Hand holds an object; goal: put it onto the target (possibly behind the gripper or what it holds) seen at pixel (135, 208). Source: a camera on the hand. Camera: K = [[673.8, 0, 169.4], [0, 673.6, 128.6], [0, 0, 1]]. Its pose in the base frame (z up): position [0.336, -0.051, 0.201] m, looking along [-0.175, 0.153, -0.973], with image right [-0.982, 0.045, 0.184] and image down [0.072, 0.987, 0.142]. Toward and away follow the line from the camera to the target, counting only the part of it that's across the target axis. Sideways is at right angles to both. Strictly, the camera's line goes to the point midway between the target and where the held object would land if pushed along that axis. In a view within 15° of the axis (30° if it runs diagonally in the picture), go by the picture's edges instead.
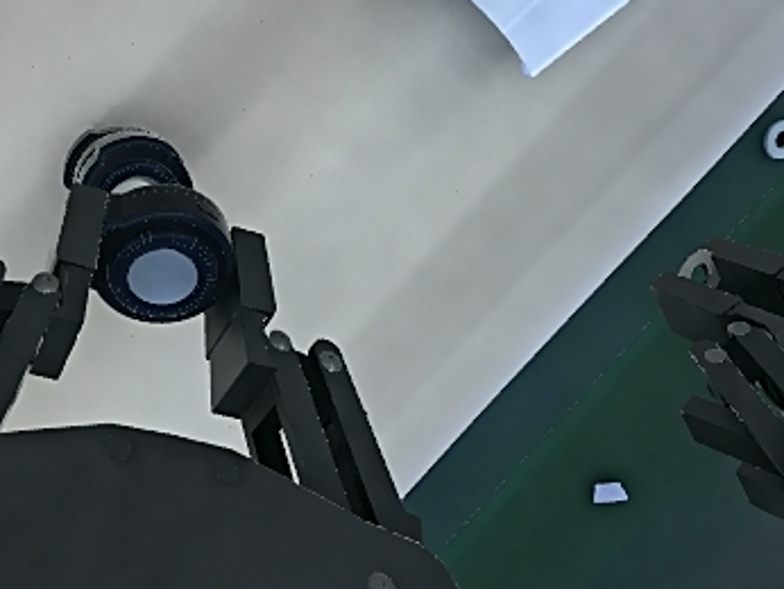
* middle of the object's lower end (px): [157, 239]
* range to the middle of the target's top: 16.4 cm
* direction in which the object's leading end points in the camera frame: [-0.03, -0.47, 0.88]
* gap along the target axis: 20.4 mm
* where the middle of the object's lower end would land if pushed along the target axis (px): [143, 213]
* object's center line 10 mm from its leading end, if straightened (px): [165, 254]
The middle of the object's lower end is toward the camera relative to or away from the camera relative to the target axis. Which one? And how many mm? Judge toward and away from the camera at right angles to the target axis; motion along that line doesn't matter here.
away, 2.1 mm
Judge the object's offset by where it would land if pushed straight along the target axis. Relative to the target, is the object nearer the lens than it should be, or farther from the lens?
Farther
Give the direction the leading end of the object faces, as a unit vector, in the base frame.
[-0.15, -0.33, -0.93]
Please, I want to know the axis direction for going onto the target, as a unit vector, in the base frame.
[0.00, 0.00, -1.00]
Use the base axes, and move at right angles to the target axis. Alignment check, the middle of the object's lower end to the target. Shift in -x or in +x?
+x
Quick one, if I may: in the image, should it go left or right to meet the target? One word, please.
left
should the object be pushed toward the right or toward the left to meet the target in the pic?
toward the left
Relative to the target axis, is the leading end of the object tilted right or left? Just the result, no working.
right
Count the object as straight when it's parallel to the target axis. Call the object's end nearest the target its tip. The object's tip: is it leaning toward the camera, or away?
toward
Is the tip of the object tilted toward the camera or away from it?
toward
